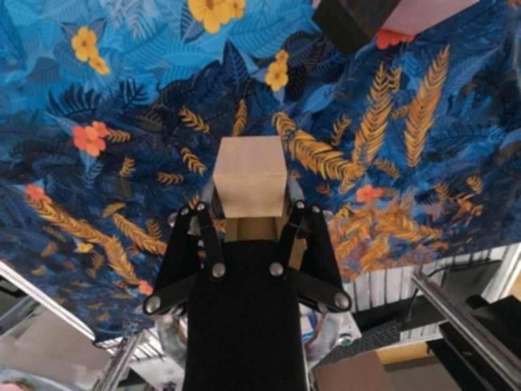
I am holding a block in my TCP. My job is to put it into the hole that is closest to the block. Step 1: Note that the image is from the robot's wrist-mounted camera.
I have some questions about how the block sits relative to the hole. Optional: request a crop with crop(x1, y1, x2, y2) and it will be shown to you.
crop(180, 110, 340, 270)
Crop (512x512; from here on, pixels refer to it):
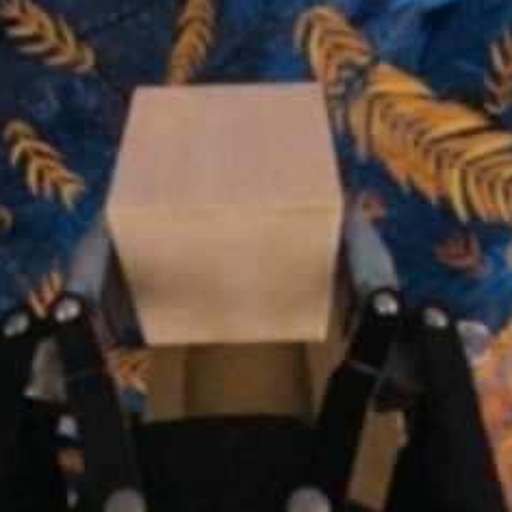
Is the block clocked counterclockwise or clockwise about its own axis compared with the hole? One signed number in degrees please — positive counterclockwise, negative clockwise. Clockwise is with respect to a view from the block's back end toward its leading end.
-2
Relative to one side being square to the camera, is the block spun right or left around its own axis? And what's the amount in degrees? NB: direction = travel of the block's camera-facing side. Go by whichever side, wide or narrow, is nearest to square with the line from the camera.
Left, 4°
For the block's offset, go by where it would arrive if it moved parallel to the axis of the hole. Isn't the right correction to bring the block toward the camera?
Yes
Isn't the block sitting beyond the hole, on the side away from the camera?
Yes
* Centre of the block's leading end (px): (236, 276)
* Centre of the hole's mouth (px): (247, 383)
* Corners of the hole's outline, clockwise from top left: (182, 331), (307, 325), (321, 443), (176, 450)
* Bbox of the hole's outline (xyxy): [176, 325, 321, 450]
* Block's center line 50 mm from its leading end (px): (228, 166)
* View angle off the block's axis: 41°
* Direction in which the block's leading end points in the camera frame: [0.02, 0.65, 0.76]
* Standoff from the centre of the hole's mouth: 70 mm
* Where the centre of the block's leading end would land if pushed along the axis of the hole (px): (242, 372)
